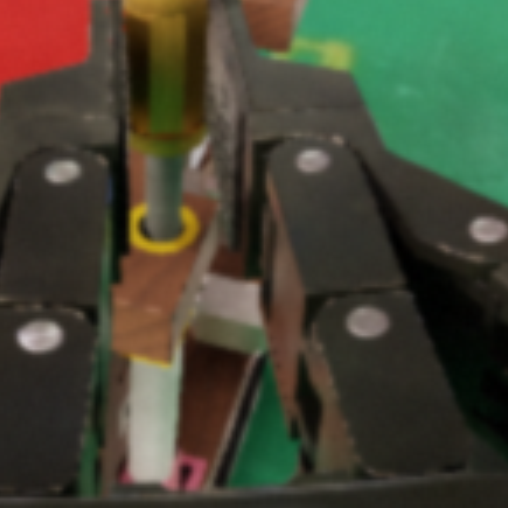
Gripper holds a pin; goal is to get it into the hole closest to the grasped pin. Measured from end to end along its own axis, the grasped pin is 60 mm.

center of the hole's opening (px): (161,226)
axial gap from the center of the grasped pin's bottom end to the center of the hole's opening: 1.9 mm

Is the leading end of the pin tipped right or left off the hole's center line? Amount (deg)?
1 degree right
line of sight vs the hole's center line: 45 degrees
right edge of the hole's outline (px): (182,226)

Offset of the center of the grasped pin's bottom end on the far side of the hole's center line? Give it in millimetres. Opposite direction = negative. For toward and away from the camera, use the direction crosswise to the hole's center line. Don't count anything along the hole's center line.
-4.2

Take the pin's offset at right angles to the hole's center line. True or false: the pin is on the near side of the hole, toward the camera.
True
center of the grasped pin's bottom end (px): (163,235)
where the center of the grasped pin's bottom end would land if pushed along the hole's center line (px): (162,243)
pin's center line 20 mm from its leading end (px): (164,148)
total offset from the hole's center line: 4.2 mm
